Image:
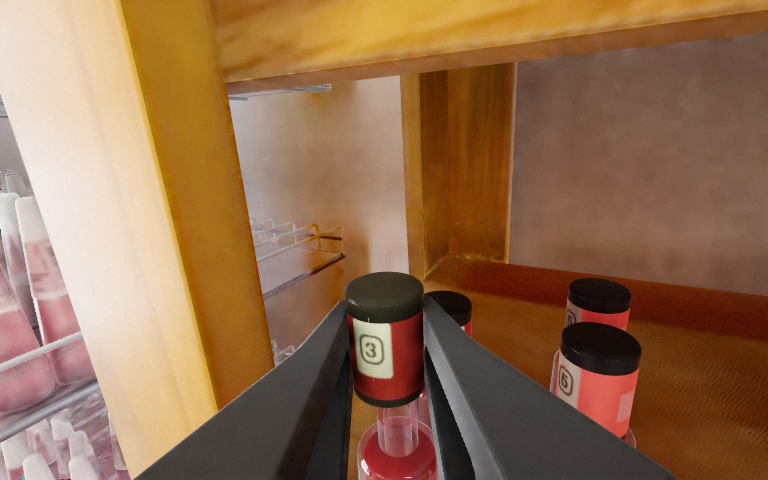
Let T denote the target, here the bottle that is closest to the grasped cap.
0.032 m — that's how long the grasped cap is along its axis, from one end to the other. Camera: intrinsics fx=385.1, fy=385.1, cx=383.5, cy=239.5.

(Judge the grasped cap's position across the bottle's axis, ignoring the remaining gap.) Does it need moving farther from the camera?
Yes.
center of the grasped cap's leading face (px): (389,381)
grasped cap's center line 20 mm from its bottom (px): (385,323)
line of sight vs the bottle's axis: 48 deg
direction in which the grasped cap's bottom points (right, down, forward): [0.05, 0.95, 0.31]
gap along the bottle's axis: 13.8 mm
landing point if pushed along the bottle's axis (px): (391,418)
